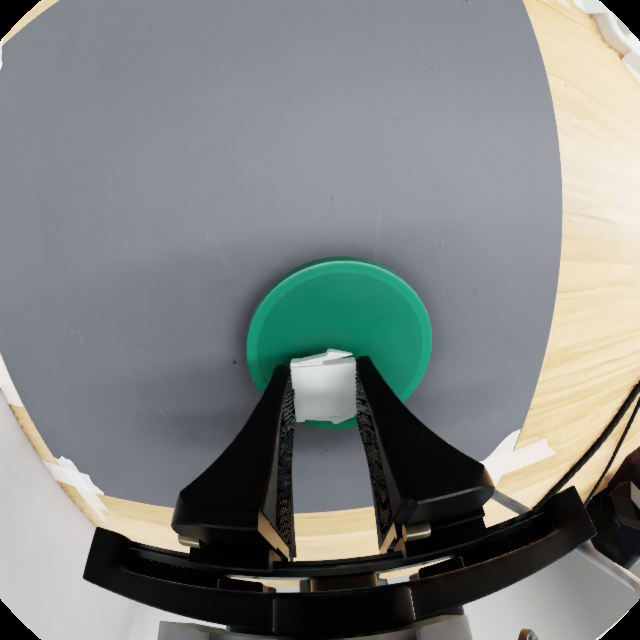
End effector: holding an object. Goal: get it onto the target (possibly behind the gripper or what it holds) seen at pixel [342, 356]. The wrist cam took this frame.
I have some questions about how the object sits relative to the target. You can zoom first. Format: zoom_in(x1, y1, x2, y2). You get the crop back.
zoom_in(150, 120, 540, 510)
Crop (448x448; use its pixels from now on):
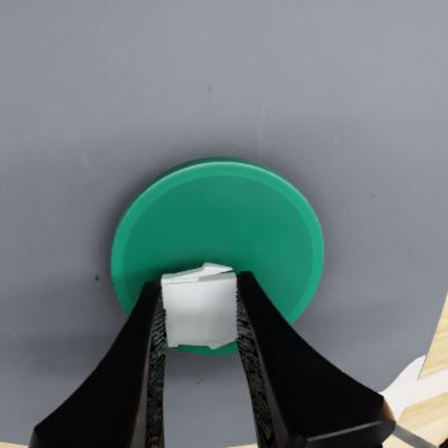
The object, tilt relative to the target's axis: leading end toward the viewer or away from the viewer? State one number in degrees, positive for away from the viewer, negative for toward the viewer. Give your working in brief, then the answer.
Leading end at (201, 303)
10 mm back along its center line: (202, 313)
If it were straight, that would be at (202, 319)
The difference has a component of 5.9 px toward the viewer
At about 2.37 px/mm, that's 5.9 / 2.37 = 2.5 mm
Its rear end leans asin(2.5 / 10) = 14° that way, so its leading end points away from the viewer
Final answer: 14
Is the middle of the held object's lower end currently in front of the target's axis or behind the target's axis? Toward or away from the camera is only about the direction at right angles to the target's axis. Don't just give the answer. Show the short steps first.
Leading end at (201, 303), target at (220, 272)
Gap along the axis ≈ 10.9 mm
Pushed straight on, it lands at (199, 289)
Its miss has a component of 12.9 px away from the viewer
Scale that way ≈ 2.21 px/mm
Offset = 12.9 / 2.21 = 5.8 mm
Final answer: behind
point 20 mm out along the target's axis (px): (227, 299)
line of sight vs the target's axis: 28 degrees
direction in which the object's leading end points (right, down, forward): [-0.02, -0.10, 0.99]
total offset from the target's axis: 11.1 mm
